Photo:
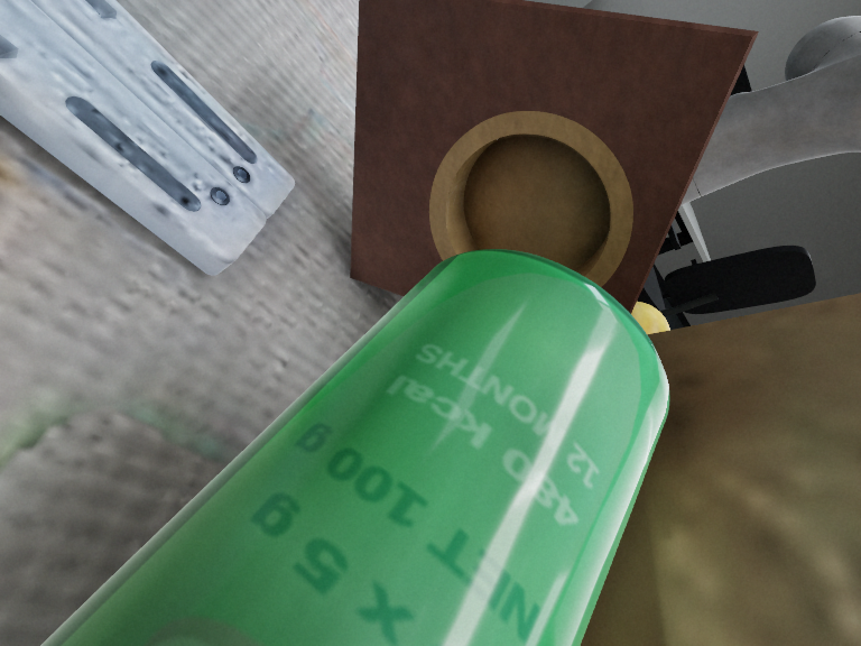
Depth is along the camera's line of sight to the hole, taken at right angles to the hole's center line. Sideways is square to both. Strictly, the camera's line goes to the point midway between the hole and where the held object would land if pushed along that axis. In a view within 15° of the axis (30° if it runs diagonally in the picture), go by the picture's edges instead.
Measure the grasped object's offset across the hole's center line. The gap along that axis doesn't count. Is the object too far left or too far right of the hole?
right
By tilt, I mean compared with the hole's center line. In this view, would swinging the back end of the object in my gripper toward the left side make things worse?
Yes
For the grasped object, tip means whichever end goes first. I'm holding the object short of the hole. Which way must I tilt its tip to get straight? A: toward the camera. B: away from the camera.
B
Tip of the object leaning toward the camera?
Yes
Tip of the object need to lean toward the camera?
No
